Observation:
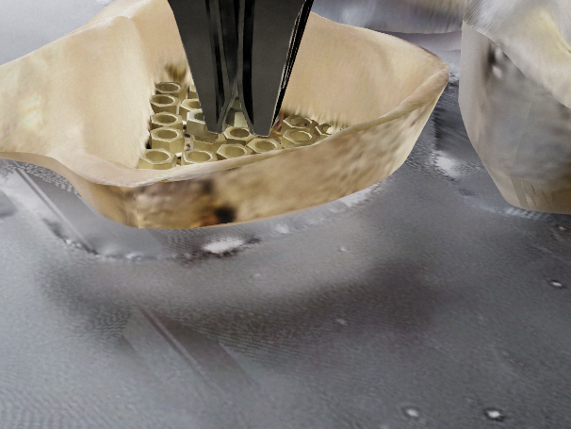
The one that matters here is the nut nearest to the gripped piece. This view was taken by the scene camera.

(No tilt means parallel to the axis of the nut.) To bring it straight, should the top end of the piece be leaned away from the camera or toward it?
Lean it 3 degrees away from the camera.

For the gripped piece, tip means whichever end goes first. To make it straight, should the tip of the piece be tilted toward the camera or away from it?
The tip should be tilted 3° toward the camera.
